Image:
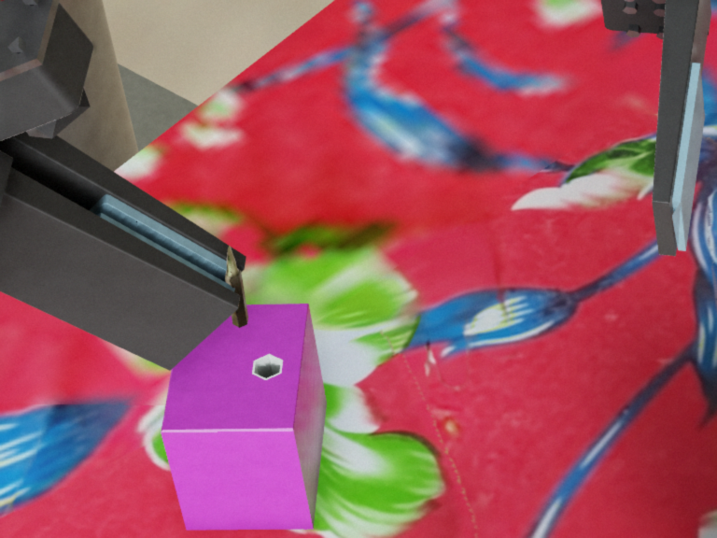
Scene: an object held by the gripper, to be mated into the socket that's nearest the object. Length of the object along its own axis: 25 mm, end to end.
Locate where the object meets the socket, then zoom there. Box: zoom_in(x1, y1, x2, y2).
zoom_in(120, 250, 350, 480)
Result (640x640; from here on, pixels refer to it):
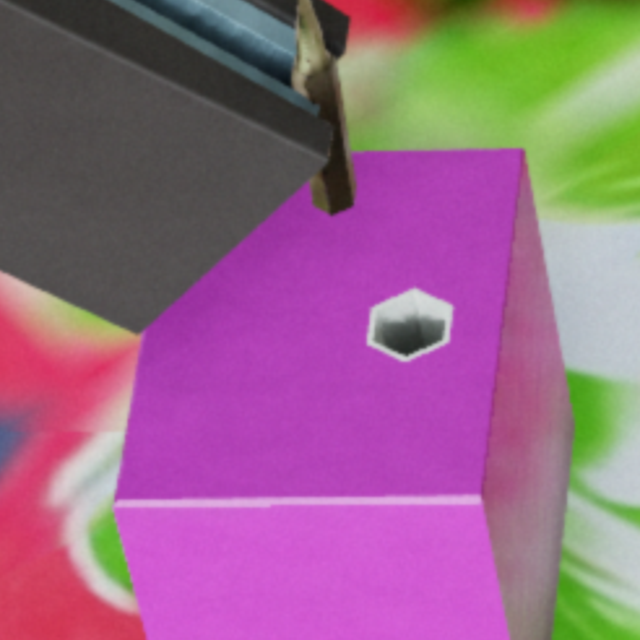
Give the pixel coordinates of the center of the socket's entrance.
(410, 324)
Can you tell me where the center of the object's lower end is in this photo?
(335, 198)
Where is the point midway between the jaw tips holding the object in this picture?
(235, 172)
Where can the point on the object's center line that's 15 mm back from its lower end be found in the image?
(315, 79)
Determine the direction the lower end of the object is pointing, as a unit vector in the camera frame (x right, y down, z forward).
[0.08, 0.70, 0.71]
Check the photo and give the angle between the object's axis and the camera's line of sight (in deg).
44
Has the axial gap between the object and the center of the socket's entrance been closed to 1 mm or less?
No
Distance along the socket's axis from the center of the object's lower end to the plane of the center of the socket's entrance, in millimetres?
17 mm
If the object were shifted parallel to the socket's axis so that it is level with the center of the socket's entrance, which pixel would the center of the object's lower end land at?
(363, 328)
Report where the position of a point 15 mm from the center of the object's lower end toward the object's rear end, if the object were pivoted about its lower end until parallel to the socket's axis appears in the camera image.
(310, 81)
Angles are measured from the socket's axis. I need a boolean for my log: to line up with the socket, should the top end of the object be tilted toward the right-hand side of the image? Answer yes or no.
no
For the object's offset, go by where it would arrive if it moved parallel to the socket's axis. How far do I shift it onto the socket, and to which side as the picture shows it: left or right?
4 mm to the right
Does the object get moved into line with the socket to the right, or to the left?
right
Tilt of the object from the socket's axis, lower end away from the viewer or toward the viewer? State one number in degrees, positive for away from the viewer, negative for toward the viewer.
0
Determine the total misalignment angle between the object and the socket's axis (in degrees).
2
